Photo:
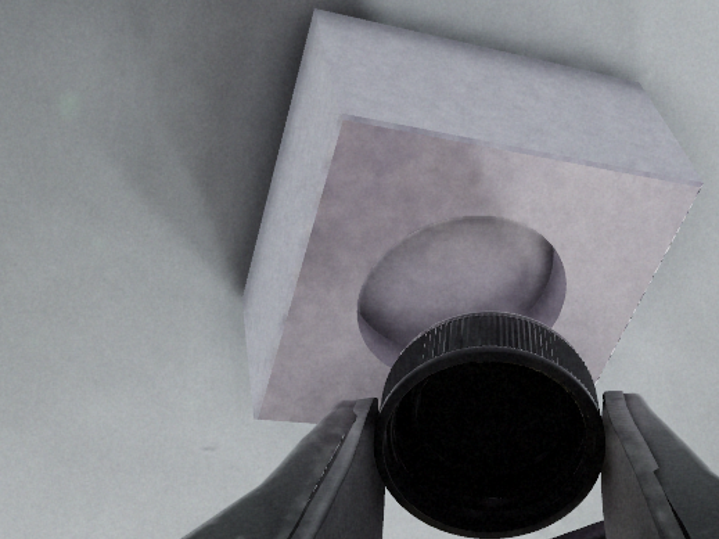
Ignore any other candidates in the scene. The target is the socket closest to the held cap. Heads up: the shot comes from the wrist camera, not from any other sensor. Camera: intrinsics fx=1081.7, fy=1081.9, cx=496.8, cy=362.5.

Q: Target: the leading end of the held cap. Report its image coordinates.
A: (489, 398)
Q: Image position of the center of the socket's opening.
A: (463, 303)
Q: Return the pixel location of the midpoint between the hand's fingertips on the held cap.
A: (488, 393)
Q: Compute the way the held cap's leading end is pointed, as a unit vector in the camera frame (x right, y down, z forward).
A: [-0.01, -0.52, 0.85]
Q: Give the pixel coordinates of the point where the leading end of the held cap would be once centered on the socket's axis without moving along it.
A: (491, 389)
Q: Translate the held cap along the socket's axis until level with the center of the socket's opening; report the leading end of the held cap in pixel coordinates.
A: (462, 311)
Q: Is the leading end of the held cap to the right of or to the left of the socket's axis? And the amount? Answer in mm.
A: left, 1 mm
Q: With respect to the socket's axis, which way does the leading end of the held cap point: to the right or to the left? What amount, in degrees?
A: right, 10 deg
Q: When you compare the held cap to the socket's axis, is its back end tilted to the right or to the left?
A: left
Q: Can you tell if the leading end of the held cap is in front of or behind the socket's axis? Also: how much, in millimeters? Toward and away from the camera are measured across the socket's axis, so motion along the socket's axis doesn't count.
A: behind, 2 mm
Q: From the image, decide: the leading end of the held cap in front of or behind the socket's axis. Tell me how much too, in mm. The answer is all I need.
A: behind, 2 mm
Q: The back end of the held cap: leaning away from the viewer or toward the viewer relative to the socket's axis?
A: toward
